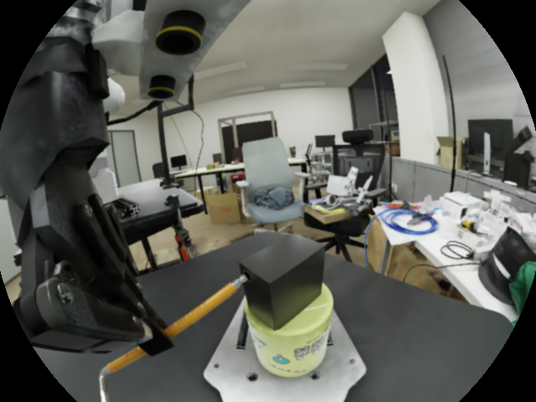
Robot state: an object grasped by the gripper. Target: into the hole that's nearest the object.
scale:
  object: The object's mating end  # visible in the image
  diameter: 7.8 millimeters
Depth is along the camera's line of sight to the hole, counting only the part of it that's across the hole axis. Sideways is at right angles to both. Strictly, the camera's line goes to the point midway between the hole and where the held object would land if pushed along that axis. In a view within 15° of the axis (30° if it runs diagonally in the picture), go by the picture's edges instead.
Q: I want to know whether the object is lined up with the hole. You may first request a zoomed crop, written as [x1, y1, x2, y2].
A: [190, 230, 290, 330]
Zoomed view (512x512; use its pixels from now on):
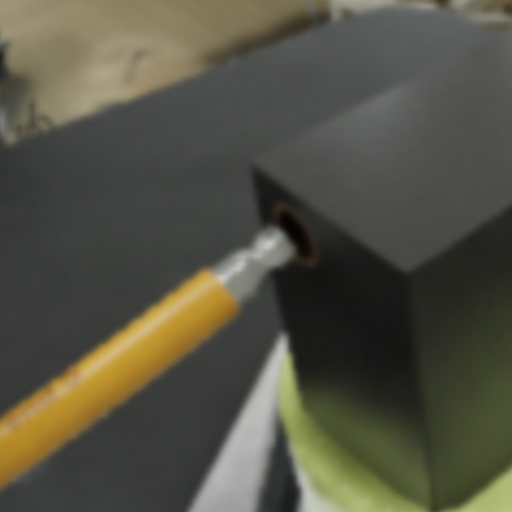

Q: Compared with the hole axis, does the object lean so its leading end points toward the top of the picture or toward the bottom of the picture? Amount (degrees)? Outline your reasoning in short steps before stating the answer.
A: Leading end at (287, 239)
30 mm back along its center line: (120, 368)
If it were straight, that would be at (100, 335)
The difference has a component of 39.8 px toward the bottom of the picture
At about 7.47 px/mm, that's 39.8 / 7.47 = 5.3 mm
Its rear end leans asin(5.3 / 30) = 10° that way, so its leading end points toward the top of the picture
Answer: 10° up

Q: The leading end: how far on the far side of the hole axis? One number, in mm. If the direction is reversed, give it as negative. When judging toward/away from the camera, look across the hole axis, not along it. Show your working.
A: Leading end at (287, 239), hole at (294, 235)
Gap along the axis ≈ 2.0 mm
Pushed straight in, it lands at (298, 233)
Its miss has a component of 4.4 px to the near side
Scale that way ≈ 2.69 px/mm
Offset = 4.4 / 2.69 = 1.6 mm
Answer: -1.6

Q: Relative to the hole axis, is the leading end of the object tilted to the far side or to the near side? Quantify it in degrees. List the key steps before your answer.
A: If it were straight, the object would be seen about 68° from end-on
It's seen about 83° from end-on
Its rear end leans 83 - 68 = 15° to the far side, so its leading end points to the near side
Answer: 15° to the near side

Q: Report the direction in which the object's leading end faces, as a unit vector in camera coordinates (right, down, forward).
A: [0.73, -0.52, 0.44]

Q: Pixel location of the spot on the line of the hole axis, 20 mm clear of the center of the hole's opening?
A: (175, 297)

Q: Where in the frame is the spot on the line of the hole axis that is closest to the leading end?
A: (283, 241)
